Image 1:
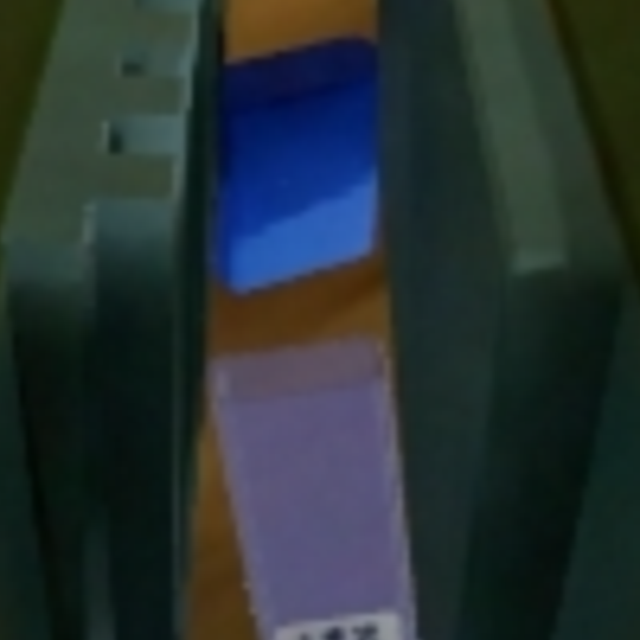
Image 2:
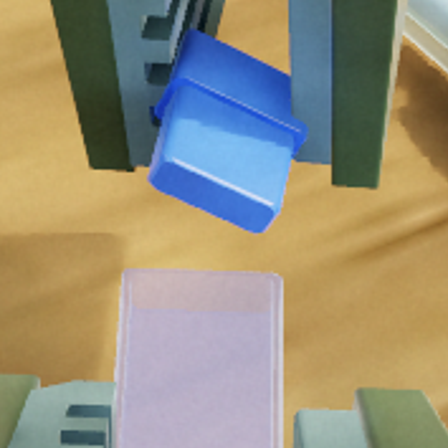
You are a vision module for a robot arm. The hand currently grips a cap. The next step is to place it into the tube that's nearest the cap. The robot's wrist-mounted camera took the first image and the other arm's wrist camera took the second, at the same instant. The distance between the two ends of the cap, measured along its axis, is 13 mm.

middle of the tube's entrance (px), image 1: (297, 370)
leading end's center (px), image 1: (290, 259)
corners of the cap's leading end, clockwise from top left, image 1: (202, 263), (346, 222), (376, 254), (229, 298)
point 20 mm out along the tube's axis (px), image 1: (255, 94)
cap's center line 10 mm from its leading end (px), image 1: (296, 111)
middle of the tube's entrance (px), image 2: (201, 293)
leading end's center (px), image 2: (213, 198)
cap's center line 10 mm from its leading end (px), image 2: (235, 100)
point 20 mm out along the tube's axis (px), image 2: (208, 86)
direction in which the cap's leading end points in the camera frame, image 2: [-0.16, 0.83, -0.54]
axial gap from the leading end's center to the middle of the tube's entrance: 9 mm
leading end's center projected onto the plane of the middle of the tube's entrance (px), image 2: (210, 292)
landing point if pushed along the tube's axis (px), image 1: (306, 369)
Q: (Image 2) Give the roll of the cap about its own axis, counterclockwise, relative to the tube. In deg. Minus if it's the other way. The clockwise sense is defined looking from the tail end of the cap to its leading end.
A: 22.7
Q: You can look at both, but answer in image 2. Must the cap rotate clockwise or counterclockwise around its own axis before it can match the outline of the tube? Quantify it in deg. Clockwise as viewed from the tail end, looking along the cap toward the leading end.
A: clockwise, 22.7°
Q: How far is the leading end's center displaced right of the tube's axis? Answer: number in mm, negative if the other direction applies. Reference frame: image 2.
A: 1
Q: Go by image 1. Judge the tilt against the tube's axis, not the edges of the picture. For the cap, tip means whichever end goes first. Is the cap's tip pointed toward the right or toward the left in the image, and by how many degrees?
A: Toward the left, 8.4°
